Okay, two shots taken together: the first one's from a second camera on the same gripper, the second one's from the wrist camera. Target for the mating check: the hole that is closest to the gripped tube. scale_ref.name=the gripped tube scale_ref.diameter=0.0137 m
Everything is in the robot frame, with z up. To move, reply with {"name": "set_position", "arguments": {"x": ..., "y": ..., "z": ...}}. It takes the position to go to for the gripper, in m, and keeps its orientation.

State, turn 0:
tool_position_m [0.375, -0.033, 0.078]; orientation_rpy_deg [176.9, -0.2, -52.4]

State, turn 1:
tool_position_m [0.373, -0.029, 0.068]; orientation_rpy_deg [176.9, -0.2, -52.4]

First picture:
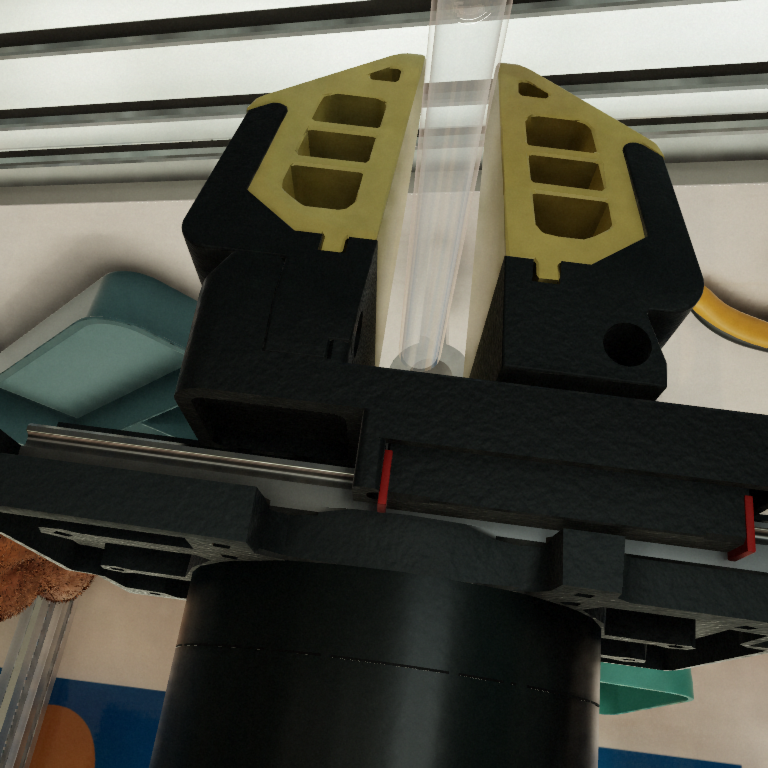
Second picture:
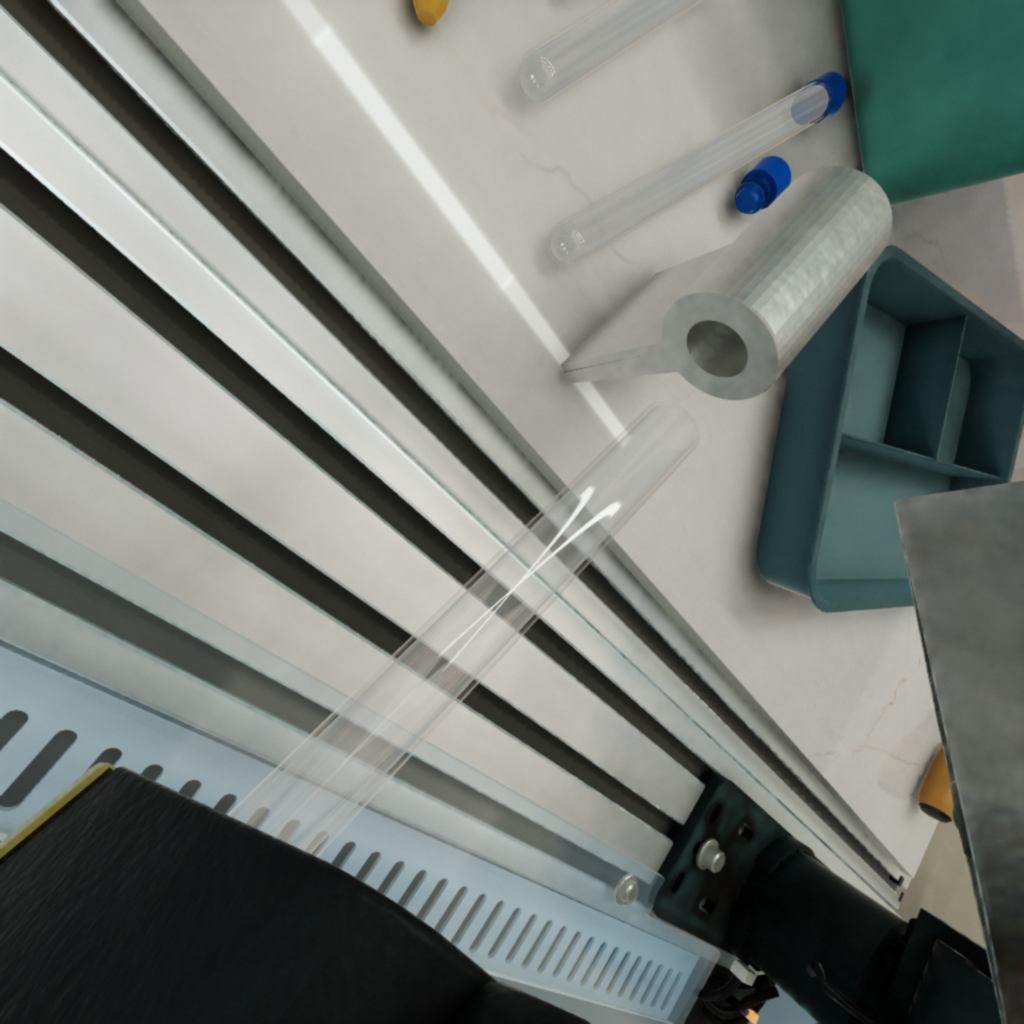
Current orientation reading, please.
[176.9, -0.2, -52.4]
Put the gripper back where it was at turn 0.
{"name": "set_position", "arguments": {"x": 0.375, "y": -0.033, "z": 0.078}}
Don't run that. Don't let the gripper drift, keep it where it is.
{"name": "set_position", "arguments": {"x": 0.373, "y": -0.029, "z": 0.068}}
